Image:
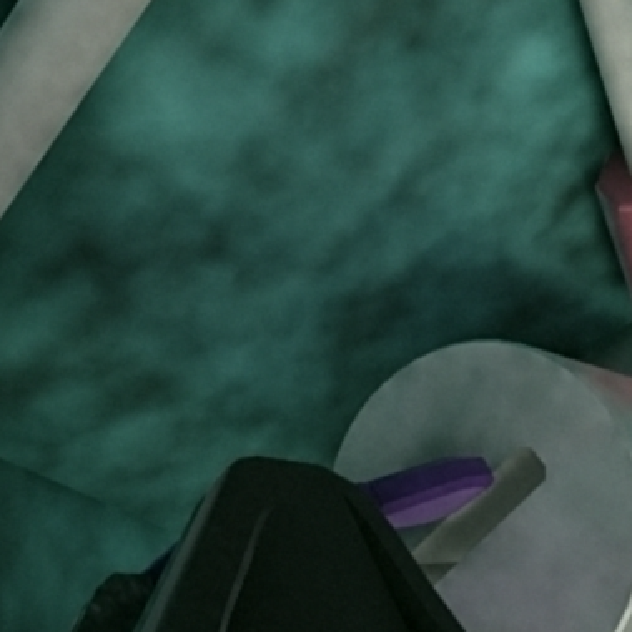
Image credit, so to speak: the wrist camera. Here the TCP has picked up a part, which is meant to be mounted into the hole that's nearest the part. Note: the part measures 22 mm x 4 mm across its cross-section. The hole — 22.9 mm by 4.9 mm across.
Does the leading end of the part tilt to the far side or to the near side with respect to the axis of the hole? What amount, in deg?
0°
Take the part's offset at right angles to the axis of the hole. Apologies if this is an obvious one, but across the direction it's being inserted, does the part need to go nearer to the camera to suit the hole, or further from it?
nearer
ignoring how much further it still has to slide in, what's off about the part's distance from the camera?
it's too far
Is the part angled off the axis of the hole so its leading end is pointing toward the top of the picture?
Yes
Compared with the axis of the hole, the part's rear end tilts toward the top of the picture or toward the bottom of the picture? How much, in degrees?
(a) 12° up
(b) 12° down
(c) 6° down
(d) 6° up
c
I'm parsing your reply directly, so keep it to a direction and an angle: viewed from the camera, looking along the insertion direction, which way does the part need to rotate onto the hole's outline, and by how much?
counterclockwise 8°
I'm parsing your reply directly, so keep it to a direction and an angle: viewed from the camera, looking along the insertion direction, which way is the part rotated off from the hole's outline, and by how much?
clockwise 8°
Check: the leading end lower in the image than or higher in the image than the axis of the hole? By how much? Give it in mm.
Higher, 0.5 mm
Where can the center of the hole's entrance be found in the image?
(469, 523)
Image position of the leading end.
(423, 518)
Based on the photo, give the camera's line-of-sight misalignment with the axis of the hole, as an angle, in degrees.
31°
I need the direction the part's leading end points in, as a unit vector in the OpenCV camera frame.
[0.55, -0.01, 0.83]
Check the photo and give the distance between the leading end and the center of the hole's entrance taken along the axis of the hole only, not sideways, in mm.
3.4 mm
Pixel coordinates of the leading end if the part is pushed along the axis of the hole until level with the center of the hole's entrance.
(439, 518)
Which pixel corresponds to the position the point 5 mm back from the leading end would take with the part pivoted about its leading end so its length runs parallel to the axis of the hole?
(398, 517)
